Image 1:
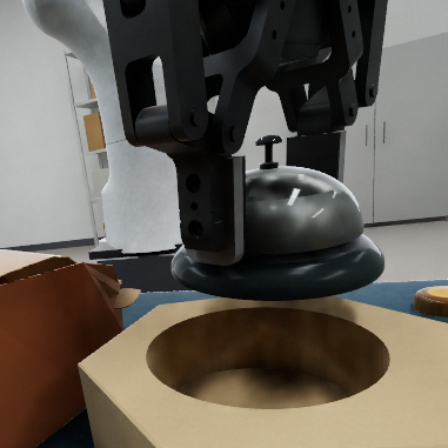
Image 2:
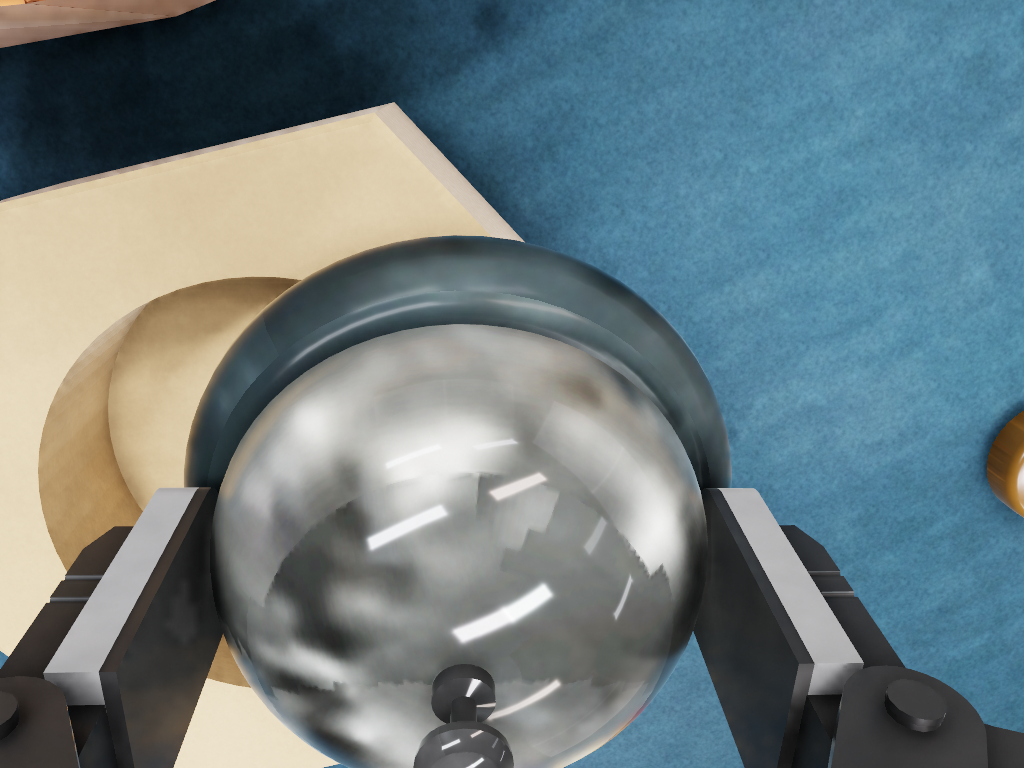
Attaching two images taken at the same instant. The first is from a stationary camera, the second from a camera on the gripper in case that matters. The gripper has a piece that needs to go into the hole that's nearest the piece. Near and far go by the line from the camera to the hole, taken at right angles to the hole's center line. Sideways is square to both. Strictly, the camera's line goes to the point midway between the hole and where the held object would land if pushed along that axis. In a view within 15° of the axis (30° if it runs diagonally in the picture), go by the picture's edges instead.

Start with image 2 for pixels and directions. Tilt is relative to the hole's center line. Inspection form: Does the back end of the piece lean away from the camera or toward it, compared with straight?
The back end leans 4° away from the camera.
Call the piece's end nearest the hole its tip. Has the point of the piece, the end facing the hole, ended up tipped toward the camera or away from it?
Toward the camera
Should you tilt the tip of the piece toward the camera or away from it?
away
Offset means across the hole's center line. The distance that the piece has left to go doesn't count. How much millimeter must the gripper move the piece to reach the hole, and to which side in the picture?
29.4 mm to the left
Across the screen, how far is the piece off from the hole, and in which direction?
29.4 mm to the right
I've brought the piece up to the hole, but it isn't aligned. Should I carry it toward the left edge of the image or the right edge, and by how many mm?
The left edge, 29.4 mm
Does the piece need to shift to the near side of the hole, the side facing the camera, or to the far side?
far
